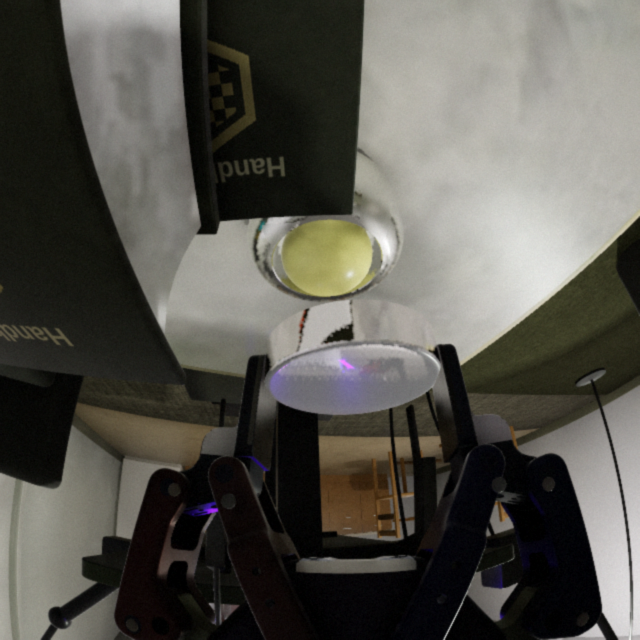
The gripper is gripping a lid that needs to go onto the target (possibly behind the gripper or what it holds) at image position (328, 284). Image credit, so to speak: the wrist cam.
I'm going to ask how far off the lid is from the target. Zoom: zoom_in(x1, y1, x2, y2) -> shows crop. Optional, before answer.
zoom_in(200, 210, 460, 470)
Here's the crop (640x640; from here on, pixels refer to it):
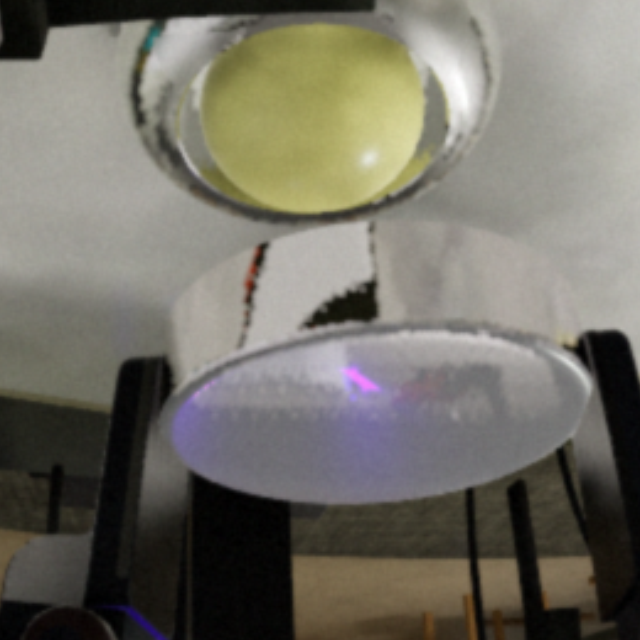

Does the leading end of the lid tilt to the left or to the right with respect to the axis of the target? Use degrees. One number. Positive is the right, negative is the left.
1

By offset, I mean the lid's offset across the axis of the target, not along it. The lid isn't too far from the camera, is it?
Yes, it is.

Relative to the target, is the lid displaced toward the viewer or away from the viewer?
Away from the viewer
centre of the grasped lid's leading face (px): [371, 348]
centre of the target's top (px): [317, 182]
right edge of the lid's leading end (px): [571, 331]
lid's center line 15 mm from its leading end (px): [379, 438]
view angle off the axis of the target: 49°
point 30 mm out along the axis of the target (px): [327, 331]
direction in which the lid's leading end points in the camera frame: [-0.03, -0.82, 0.57]
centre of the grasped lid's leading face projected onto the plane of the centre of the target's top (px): [355, 187]
